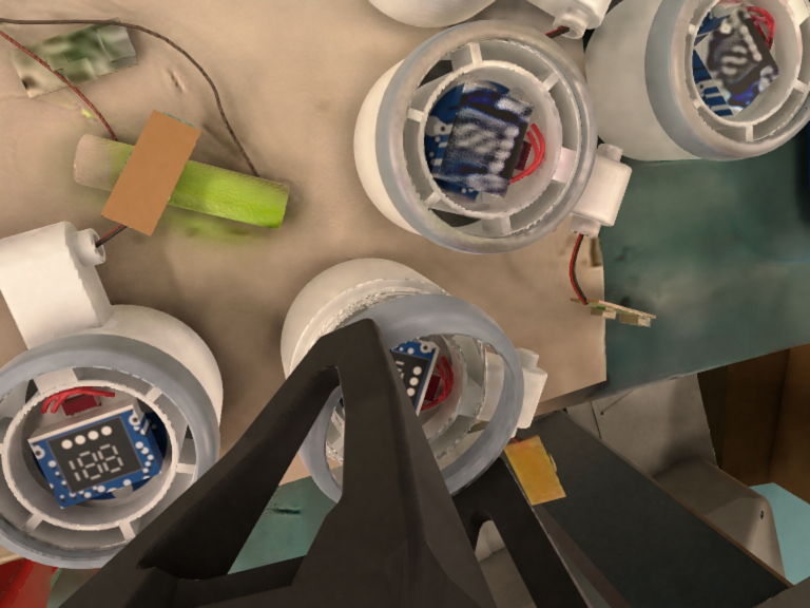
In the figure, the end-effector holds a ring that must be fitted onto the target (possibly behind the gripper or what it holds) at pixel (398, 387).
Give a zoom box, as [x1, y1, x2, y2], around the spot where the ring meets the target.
[220, 248, 580, 608]
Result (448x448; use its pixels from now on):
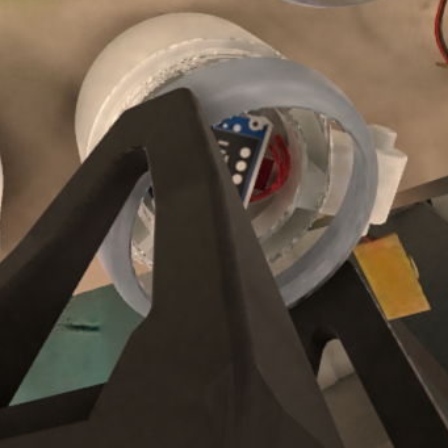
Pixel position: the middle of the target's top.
(222, 173)
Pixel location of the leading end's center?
(232, 189)
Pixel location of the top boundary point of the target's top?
(221, 57)
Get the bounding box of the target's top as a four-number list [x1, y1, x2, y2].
[102, 57, 333, 282]
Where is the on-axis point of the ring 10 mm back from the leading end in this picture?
(252, 217)
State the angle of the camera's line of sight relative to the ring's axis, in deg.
41 deg
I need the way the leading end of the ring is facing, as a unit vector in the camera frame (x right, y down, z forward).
[-0.38, -0.42, 0.82]
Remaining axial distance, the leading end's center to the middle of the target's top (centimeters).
1.08 cm
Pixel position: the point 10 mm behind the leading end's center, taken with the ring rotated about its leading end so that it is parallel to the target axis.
(245, 207)
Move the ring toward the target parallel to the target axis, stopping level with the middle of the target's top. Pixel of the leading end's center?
(220, 172)
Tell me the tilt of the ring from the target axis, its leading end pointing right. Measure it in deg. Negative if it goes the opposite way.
-9
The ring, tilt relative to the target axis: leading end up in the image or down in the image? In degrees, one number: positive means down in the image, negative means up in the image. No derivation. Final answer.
-14
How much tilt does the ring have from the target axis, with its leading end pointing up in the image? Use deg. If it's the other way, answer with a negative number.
14
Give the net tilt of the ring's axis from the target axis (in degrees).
16 deg
